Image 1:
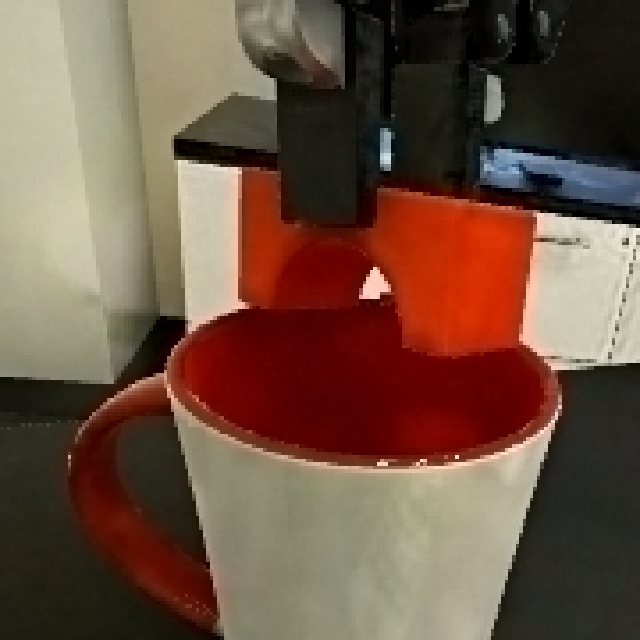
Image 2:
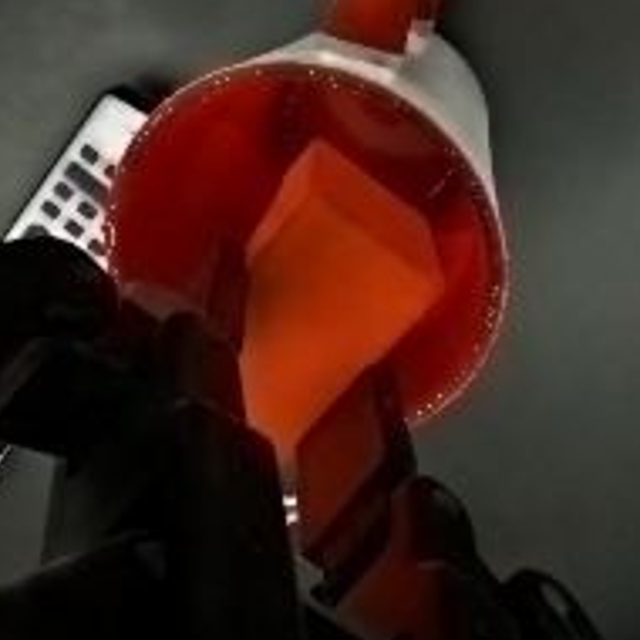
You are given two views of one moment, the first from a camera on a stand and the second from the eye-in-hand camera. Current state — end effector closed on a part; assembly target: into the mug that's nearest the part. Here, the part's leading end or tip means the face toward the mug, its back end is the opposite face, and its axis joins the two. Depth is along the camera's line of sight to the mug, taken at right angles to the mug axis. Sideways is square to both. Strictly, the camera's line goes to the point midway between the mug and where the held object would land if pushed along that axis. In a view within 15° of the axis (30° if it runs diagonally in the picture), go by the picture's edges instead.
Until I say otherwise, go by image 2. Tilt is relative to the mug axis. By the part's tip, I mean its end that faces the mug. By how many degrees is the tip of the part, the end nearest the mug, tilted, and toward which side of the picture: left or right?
11° to the left
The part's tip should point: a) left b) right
b
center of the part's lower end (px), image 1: (377, 325)
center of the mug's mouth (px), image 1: (376, 362)
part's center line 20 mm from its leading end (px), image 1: (384, 236)
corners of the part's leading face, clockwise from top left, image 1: (235, 302), (329, 299), (521, 348), (443, 360)
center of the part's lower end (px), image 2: (280, 284)
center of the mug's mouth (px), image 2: (294, 265)
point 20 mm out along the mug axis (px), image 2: (269, 308)
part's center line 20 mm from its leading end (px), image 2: (275, 334)
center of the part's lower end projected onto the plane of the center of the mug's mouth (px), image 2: (292, 264)
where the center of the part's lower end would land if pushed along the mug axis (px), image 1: (375, 363)
